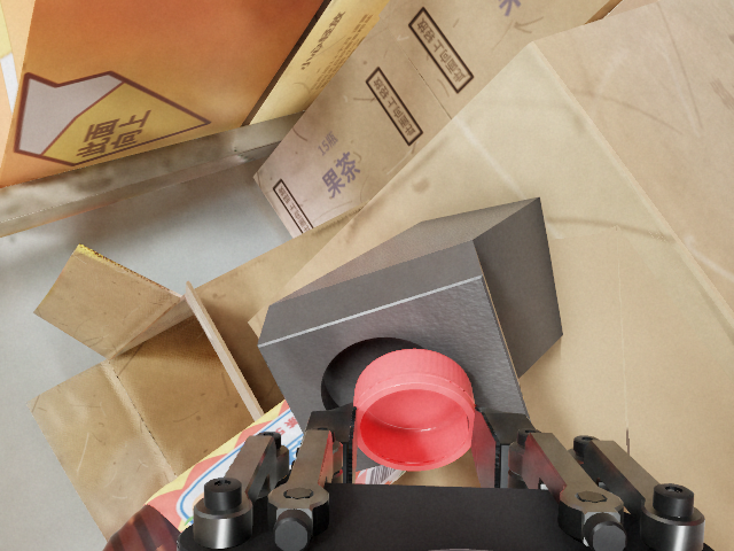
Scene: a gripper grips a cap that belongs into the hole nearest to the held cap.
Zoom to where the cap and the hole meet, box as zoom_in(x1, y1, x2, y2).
zoom_in(280, 170, 630, 520)
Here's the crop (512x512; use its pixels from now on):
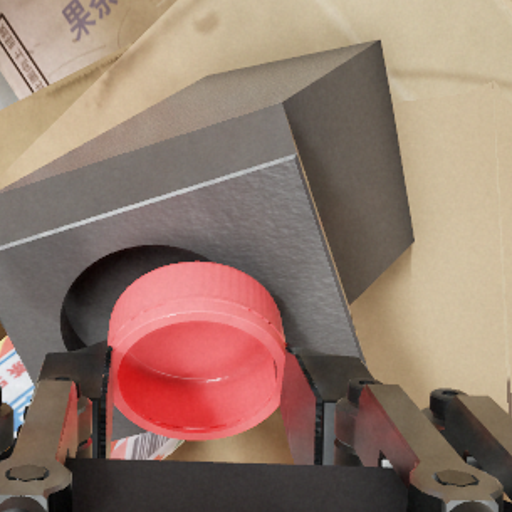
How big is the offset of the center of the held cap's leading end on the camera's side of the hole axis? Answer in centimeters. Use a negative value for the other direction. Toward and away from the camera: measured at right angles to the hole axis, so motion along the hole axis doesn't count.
0.32
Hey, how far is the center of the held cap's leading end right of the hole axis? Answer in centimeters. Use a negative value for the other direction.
0.95
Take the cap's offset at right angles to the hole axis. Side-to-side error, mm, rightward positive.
9.5 mm
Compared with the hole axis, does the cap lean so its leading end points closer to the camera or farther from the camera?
closer
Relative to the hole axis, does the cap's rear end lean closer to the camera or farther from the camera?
farther
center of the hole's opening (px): (153, 324)
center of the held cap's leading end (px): (194, 321)
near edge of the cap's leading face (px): (193, 257)
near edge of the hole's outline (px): (150, 244)
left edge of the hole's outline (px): (60, 327)
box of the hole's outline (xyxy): [60, 245, 247, 397]
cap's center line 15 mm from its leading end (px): (197, 370)
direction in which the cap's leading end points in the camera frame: [0.02, -0.56, 0.83]
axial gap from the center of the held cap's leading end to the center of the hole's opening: 0.37 cm
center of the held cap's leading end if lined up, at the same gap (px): (153, 334)
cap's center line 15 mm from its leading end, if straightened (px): (197, 363)
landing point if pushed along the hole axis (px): (194, 312)
